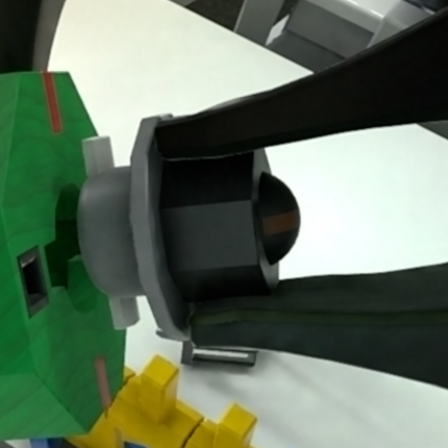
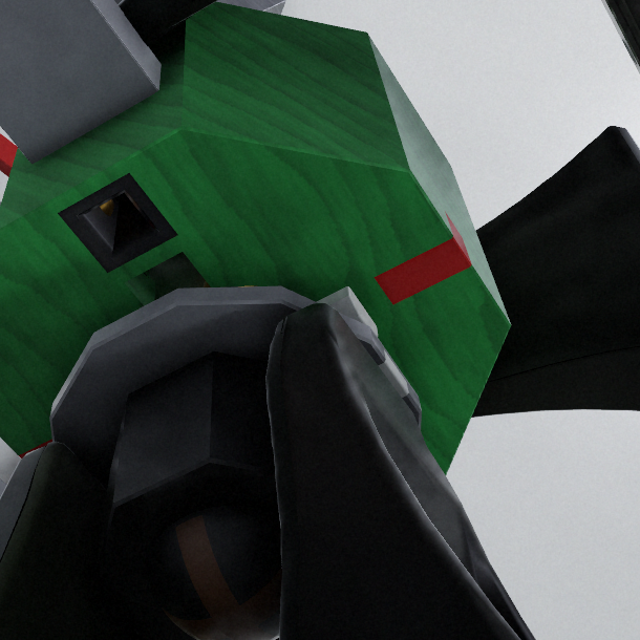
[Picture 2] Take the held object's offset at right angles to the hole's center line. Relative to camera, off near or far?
Near
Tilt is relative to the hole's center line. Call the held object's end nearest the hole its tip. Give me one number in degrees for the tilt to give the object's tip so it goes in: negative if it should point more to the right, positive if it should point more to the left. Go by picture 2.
+2°
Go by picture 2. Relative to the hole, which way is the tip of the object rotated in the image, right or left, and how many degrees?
Right, 2 degrees
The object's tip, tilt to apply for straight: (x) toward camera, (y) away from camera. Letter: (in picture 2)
x
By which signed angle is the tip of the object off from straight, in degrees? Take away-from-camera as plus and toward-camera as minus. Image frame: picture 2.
+3°
